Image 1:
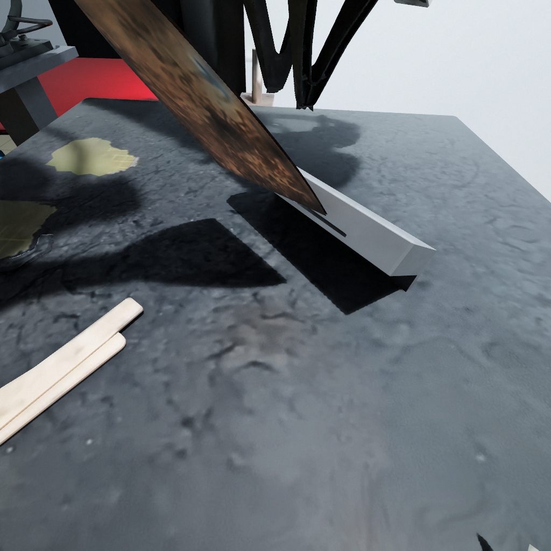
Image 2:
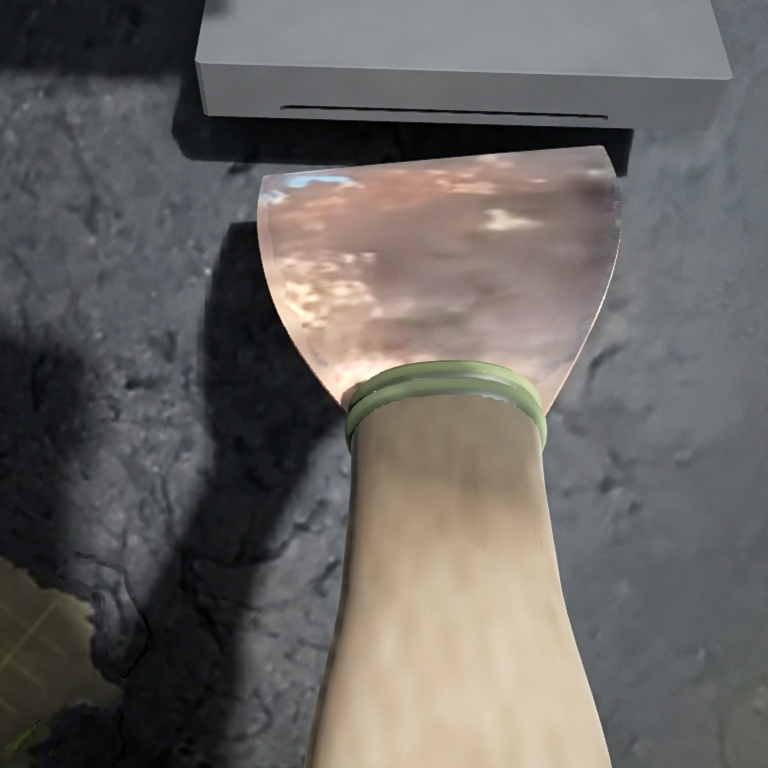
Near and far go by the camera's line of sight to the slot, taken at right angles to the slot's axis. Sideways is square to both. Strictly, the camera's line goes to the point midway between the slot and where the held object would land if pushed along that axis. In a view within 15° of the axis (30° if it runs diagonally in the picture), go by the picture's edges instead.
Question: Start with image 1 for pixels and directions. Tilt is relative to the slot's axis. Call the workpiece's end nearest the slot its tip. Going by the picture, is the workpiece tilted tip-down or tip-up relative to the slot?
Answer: tip-down

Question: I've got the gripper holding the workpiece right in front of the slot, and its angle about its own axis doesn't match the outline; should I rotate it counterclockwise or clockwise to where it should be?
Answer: Rotate it 8° clockwise.

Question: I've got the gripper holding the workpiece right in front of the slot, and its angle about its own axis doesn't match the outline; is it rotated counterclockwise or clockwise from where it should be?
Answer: It's rotated 8° counterclockwise from where it should be.

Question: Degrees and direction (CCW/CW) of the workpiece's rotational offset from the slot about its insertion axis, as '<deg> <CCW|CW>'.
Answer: 8 CCW

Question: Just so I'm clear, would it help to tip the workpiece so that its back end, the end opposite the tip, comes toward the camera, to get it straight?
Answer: No

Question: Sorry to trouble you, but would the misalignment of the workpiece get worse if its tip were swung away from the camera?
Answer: Yes

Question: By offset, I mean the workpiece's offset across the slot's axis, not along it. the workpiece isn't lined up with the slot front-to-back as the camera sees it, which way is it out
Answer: back, away from the camera

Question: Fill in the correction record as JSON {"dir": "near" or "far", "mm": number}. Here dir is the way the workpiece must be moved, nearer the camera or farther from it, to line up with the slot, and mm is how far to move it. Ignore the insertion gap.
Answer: {"dir": "near", "mm": 3.4}
